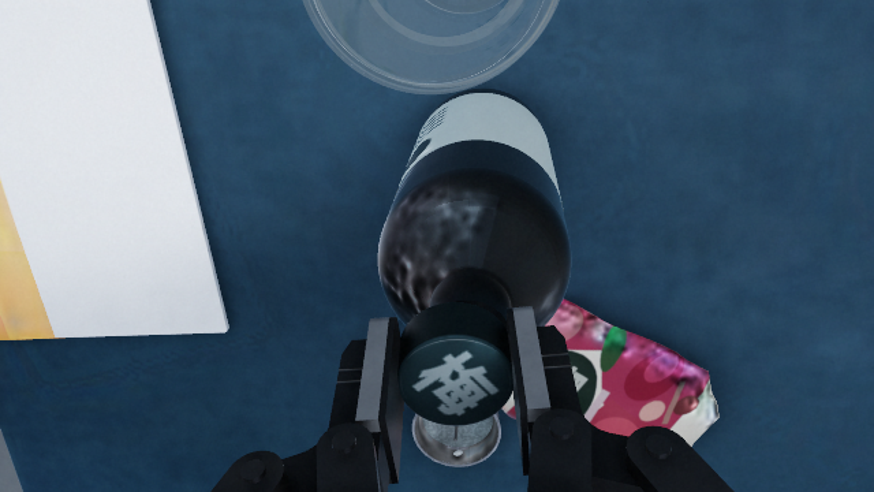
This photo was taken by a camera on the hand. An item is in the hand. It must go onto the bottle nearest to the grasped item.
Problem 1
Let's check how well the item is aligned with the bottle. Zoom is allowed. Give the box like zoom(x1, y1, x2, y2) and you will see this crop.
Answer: zoom(380, 240, 570, 430)
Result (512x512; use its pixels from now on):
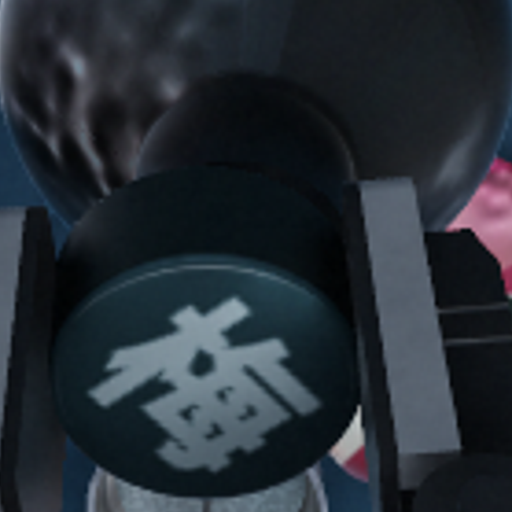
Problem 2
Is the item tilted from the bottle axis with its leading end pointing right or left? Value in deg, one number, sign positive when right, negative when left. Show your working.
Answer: Leading end at [203, 287]
10 mm back along its center line: [204, 353]
If it were straight, that would be at [197, 342]
The difference has a component of 8.4 px right
At about 10.52 px/mm, that's 8.4 / 10.52 = 0.8 mm
Its tail end leans asin(0.8 / 10) = 5° that way, so its leading end points left
Final answer: -5
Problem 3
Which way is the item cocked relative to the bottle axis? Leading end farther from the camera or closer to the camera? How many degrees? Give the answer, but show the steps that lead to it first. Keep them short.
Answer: Leading end at [203, 287]
10 mm back along its center line: [204, 353]
If it were straight, that would be at [197, 342]
The difference has a component of 10.0 px farther from the camera
At about 8.91 px/mm, that's 10.0 / 8.91 = 1.1 mm
Its tail end leans asin(1.1 / 10) = 6° that way, so its leading end points closer to the camera
Final answer: closer, 6°
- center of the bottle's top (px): [237, 265]
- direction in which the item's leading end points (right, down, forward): [0.01, -0.50, 0.86]
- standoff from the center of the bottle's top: 4.0 mm
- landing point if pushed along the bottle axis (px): [205, 266]
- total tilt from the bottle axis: 8°
